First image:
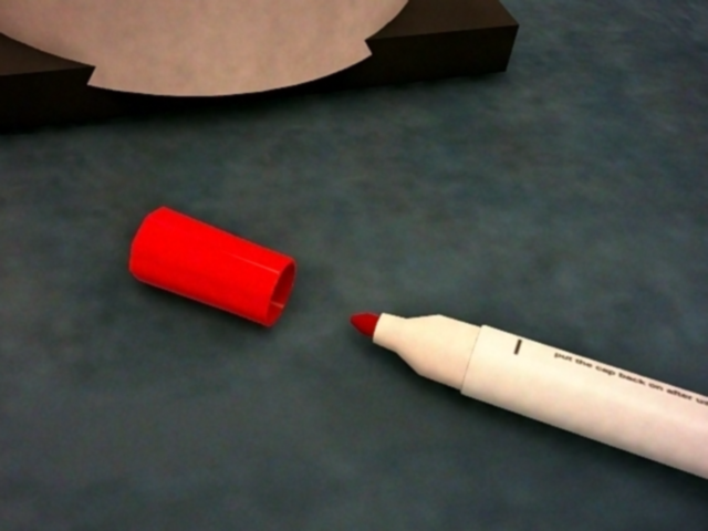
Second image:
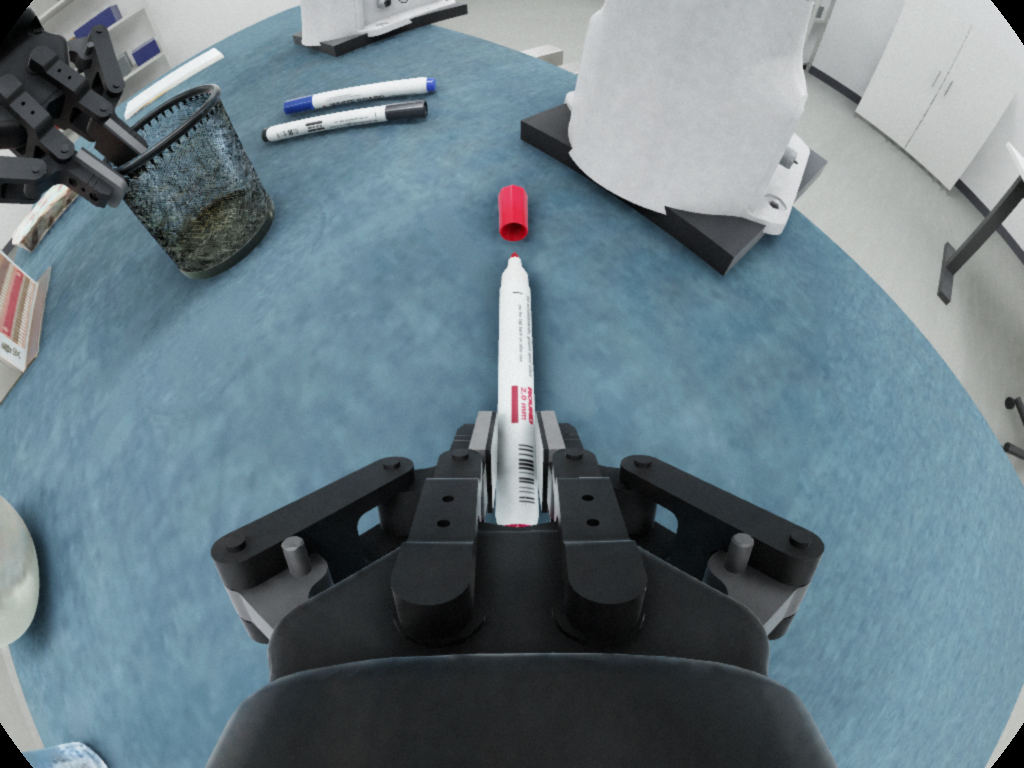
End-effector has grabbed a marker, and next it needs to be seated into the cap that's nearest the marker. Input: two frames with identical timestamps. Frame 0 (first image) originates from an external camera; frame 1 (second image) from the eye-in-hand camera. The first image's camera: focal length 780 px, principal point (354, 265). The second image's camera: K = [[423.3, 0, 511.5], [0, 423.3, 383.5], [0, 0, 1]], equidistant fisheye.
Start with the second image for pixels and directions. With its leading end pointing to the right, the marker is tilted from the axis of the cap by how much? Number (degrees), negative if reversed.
1

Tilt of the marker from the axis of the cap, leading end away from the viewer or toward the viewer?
Away

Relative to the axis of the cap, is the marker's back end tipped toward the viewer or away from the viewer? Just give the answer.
Toward
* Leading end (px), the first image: (351, 318)
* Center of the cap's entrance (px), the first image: (281, 293)
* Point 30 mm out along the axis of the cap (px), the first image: (414, 343)
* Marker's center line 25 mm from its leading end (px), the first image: (466, 357)
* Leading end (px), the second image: (514, 253)
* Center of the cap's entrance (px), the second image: (513, 231)
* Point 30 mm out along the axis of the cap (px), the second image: (514, 273)
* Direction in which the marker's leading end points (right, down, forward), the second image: [0.00, -0.87, 0.49]
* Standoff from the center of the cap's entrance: 16.1 mm
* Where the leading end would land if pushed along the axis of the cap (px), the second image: (514, 231)
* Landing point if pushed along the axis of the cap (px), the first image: (281, 292)
